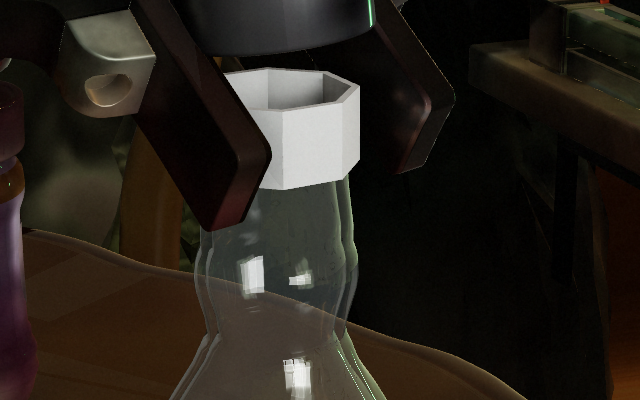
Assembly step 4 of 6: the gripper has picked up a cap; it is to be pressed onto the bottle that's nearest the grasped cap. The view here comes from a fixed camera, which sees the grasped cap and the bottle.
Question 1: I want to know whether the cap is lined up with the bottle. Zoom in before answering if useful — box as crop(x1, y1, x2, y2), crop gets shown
crop(80, 0, 450, 370)
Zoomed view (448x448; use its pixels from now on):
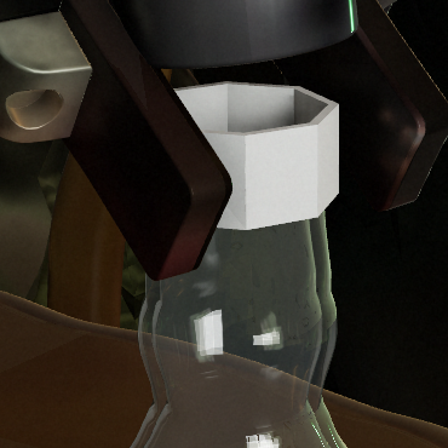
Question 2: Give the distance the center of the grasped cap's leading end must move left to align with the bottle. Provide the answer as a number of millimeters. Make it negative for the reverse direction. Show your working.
Leading end at [239, 44], bottle at [235, 107]
Gap along the axis ≈ 9.4 mm
Pushed straight on, it lands at [239, 107]
Its miss has a component of 4.7 px right
Scale that way ≈ 6.87 px/mm
Offset = 4.7 / 6.87 = 0.7 mm
So: 0.7
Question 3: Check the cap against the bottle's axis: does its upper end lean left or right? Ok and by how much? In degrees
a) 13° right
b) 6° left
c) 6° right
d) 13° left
b
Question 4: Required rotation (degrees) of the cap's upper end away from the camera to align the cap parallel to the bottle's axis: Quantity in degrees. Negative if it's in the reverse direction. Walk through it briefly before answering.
If it were straight, the cap would be seen about 77° from end-on
It's seen about 81° from end-on
Its upper end leans 81 - 77 = 4° away from the camera, so its leading end points towards the camera
So: -4
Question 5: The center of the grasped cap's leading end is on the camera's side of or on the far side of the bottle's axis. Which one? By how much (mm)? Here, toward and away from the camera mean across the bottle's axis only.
camera's side, 0.3 mm
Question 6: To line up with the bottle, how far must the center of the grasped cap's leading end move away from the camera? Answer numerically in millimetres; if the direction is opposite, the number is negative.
0.3
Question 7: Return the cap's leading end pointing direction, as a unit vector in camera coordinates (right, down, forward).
[0.12, 0.96, 0.26]
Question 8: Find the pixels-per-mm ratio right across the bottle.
6.9
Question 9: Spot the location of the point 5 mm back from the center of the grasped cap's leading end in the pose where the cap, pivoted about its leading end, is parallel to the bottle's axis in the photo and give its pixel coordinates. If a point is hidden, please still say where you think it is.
[238, 10]
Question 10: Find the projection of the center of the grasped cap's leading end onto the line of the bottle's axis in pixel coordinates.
[234, 44]
